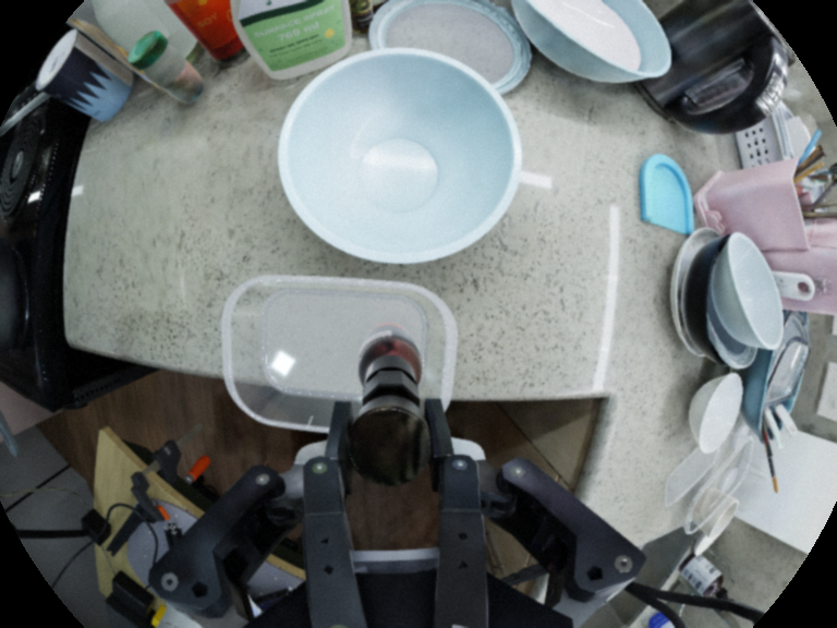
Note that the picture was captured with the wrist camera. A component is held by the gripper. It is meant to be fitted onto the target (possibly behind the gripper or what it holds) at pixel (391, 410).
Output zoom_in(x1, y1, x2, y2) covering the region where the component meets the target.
zoom_in(310, 350, 450, 490)
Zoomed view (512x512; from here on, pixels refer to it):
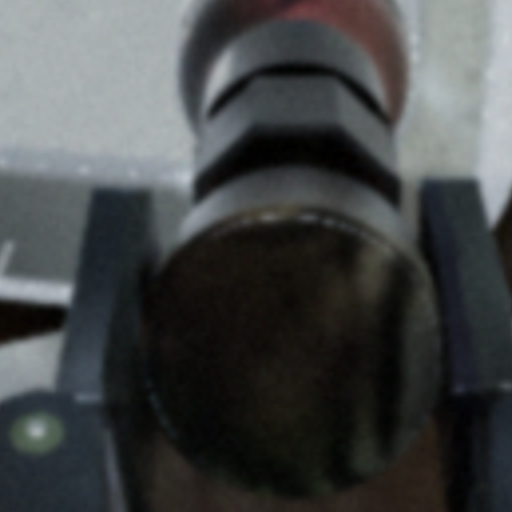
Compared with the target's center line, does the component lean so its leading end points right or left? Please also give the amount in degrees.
Right, 1 deg
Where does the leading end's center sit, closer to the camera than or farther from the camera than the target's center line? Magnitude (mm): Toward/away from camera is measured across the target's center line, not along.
Farther, 7.6 mm
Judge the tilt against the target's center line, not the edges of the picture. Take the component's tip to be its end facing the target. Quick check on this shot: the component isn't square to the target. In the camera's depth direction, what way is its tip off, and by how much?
Away from the camera, 11°
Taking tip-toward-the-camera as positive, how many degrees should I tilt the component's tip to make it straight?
11 degrees
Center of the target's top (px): (297, 222)
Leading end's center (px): (294, 297)
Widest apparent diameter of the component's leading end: 266 px
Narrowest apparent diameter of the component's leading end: 255 px
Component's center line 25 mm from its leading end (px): (291, 361)
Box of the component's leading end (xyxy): [162, 166, 427, 420]
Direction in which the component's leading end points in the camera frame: [-0.07, 0.09, 0.99]
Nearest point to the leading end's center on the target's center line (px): (297, 244)
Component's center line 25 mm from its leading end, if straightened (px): (296, 402)
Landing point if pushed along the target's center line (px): (294, 274)
